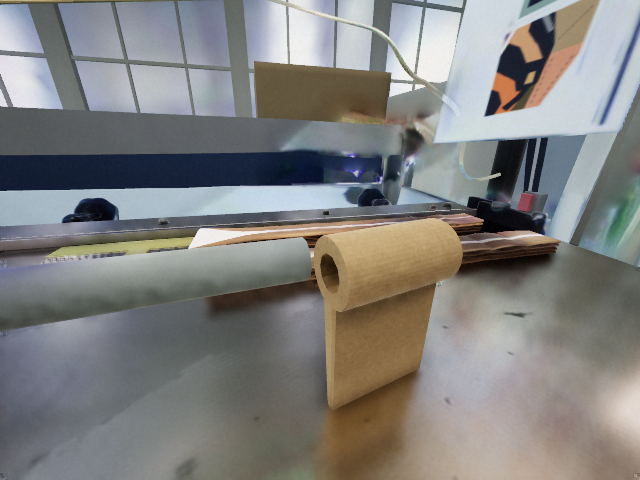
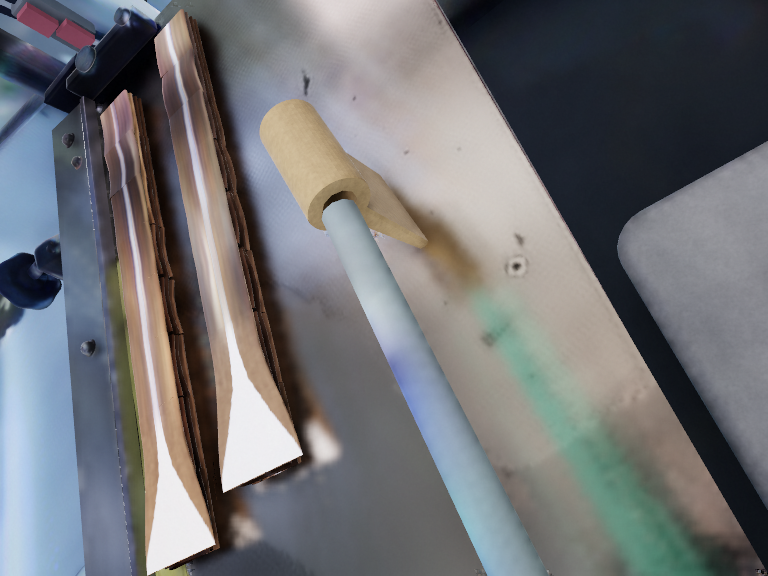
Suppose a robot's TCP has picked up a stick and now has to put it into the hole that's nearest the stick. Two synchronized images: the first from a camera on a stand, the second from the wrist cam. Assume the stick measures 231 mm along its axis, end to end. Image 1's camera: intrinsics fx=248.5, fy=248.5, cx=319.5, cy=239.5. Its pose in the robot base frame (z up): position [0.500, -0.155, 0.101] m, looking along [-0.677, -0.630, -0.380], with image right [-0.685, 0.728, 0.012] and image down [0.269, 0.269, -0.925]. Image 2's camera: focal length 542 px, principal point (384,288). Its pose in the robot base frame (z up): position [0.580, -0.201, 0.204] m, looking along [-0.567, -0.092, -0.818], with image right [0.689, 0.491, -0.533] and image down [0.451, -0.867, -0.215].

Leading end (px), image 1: (304,258)
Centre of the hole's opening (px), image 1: (329,273)
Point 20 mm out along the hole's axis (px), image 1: (268,287)
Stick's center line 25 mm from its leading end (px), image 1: (213,271)
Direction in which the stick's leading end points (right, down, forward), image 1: [0.94, -0.10, 0.34]
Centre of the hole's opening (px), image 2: (339,205)
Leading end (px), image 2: (339,212)
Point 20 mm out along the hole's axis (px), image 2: (364,244)
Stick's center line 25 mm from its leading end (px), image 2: (367,269)
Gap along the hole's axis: 9 mm
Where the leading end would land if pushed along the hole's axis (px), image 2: (328,195)
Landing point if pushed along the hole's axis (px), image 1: (331,253)
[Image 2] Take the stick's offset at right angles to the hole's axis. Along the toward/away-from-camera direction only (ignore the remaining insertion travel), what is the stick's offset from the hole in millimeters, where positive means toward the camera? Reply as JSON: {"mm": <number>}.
{"mm": 8}
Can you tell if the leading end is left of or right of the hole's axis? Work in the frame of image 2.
Left
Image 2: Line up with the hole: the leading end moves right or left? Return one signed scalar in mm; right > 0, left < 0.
1
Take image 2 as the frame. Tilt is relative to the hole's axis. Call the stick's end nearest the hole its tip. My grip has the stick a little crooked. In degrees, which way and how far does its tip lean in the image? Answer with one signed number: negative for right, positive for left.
-5°
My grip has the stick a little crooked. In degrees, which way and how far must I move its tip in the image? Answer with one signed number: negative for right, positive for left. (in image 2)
5°
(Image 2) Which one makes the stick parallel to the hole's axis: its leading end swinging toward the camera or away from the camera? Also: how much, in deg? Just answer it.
0 degrees
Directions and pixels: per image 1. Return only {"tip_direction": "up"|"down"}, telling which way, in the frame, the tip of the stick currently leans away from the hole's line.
{"tip_direction": "down"}
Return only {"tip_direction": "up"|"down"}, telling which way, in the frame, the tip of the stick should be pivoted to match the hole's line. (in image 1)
{"tip_direction": "up"}
